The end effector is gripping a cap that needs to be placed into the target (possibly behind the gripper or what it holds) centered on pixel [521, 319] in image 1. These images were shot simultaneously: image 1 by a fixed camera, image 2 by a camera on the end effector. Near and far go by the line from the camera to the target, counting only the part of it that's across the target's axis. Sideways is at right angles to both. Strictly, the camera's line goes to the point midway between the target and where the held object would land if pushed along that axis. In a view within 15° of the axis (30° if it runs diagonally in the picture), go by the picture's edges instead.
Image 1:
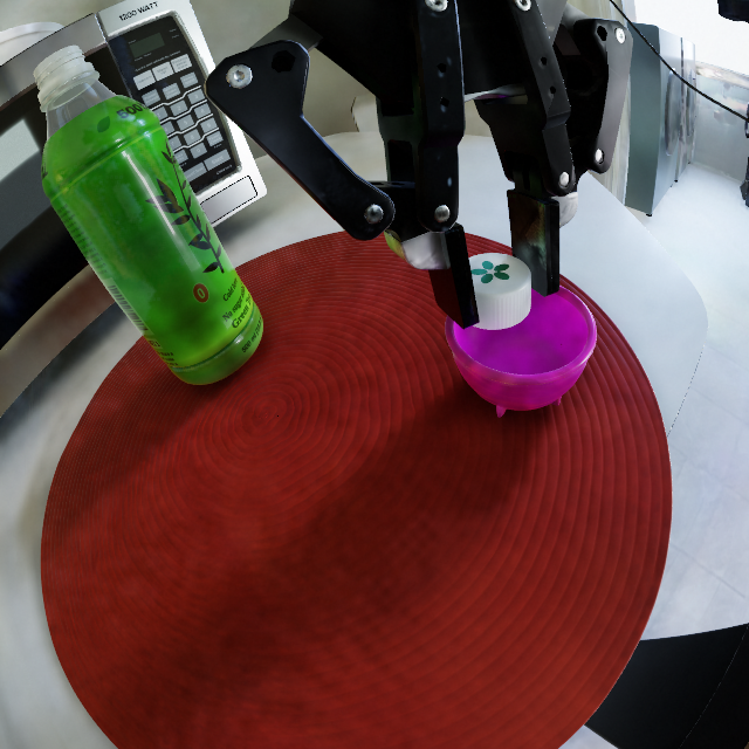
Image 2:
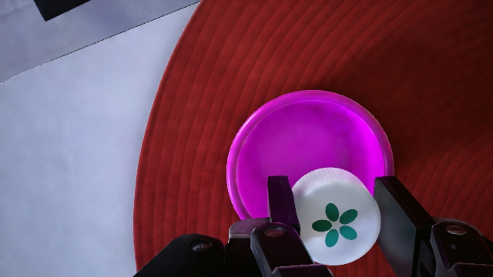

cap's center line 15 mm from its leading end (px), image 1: x=491, y=273
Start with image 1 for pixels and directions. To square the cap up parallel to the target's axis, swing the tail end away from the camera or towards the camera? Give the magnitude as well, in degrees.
towards, 2°
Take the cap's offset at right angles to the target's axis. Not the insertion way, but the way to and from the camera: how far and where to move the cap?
5.9 mm closer to the camera
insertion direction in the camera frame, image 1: [0.25, 0.64, 0.73]
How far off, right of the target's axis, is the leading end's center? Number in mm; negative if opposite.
-11.0
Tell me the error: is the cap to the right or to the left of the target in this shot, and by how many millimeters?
To the left, 11.0 millimeters
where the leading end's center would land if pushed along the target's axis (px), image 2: x=326, y=205
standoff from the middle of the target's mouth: 1.8 mm
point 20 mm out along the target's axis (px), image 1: x=522, y=276
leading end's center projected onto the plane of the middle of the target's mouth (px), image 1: x=493, y=309
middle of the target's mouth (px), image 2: x=311, y=175
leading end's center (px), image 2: x=327, y=206
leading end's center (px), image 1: x=493, y=305
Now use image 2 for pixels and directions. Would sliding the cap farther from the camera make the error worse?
Yes
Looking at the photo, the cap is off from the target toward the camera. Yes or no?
No
